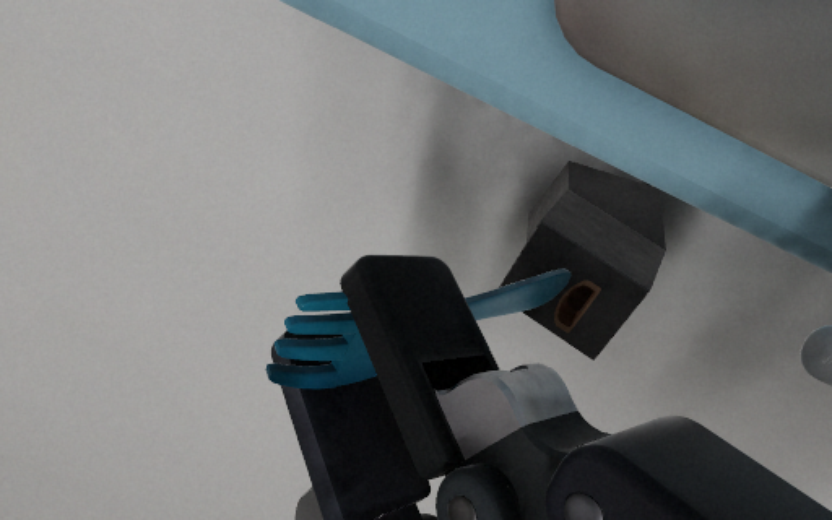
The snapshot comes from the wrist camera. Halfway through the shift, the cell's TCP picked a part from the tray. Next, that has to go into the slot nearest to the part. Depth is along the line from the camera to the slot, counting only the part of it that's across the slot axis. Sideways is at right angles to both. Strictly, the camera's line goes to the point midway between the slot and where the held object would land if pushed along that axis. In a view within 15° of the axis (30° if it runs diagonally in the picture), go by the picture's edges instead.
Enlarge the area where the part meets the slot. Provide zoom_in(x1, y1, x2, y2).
zoom_in(430, 190, 660, 420)
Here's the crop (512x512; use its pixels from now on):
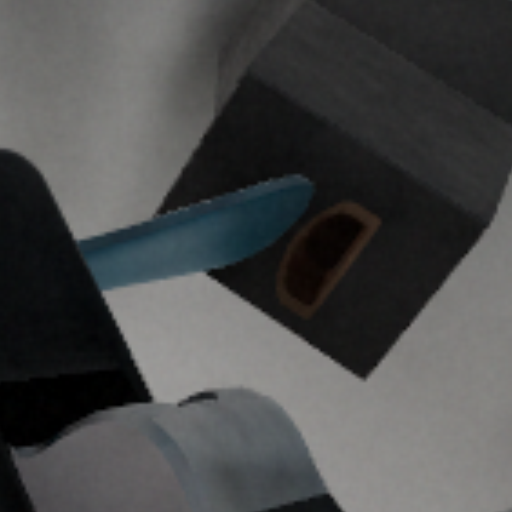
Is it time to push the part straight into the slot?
Not yet. Swing the part's back end 17 degrees right and 10 degrees away from the camera, pivoting on its leading end. Move the part 6 mm right and 6 mm away from the camera. Then push it straight in.
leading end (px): [297, 205]
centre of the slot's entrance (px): [318, 255]
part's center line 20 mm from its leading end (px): [225, 222]
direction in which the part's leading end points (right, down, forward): [0.61, -0.08, 0.79]
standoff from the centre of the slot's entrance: 3 mm
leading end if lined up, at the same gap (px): [313, 263]
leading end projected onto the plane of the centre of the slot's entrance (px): [302, 197]
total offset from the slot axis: 9 mm
